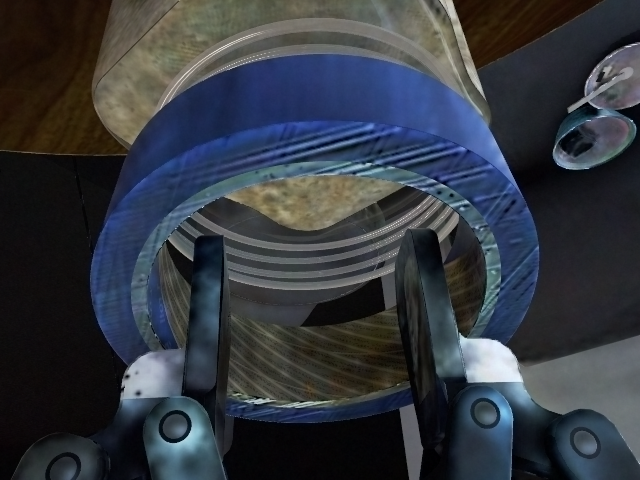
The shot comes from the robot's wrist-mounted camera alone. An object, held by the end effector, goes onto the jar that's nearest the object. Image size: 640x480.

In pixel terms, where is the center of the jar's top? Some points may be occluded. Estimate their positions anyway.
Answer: [313, 207]
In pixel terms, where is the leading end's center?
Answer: [313, 233]
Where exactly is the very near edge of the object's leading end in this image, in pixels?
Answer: [300, 48]
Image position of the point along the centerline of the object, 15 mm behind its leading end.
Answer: [317, 276]
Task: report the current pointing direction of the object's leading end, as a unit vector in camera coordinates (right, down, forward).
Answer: [-0.06, -0.68, 0.73]
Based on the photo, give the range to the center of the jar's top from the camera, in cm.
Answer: 15.6 cm
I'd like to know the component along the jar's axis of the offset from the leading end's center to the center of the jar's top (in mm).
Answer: 11.6
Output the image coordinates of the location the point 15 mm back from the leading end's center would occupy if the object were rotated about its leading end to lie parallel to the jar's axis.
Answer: [317, 284]
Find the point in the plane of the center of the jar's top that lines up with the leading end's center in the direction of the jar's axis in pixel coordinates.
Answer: [311, 198]
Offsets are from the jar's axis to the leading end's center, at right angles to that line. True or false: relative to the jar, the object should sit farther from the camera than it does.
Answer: True
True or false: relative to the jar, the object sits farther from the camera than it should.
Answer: False
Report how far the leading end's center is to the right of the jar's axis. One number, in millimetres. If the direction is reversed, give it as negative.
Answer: -0.3
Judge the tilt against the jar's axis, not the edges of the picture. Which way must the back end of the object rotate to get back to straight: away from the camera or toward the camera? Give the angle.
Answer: Away from the camera, 11.2°
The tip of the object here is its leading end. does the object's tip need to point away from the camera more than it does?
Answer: no
